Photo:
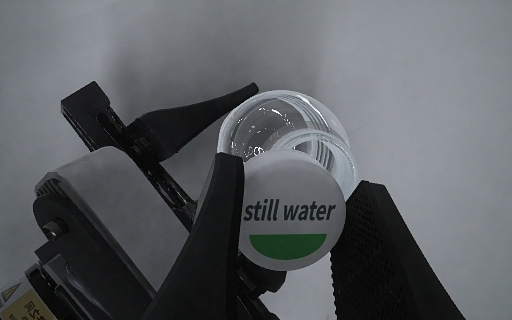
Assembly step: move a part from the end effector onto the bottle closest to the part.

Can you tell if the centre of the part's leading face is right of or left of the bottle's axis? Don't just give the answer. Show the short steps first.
Leading end at [280, 202], bottle at [315, 177]
Gap along the axis ≈ 3.7 mm
Pushed straight on, it lands at [278, 200]
Its miss has a component of 36.7 px left
Scale that way ≈ 3.41 px/mm
Offset = 36.7 / 3.41 = 10.8 mm
Final answer: left

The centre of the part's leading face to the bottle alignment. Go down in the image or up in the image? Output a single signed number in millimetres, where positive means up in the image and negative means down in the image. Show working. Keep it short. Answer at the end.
Leading end at [280, 202], bottle at [315, 177]
Gap along the axis ≈ 3.7 mm
Pushed straight on, it lands at [278, 200]
Its miss has a component of 22.1 px down in the image
Scale that way ≈ 3.41 px/mm
Offset = 22.1 / 3.41 = 6.5 mm
Final answer: 6.5

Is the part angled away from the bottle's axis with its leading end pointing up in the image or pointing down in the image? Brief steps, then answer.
Leading end at [280, 202]
10 mm back along its center line: [288, 215]
If it were straight, that would be at [285, 209]
The difference has a component of 5.8 px down in the image
At about 3.78 px/mm, that's 5.8 / 3.78 = 1.5 mm
Its tail end leans asin(1.5 / 10) = 9° that way, so its leading end points up in the image
Final answer: up
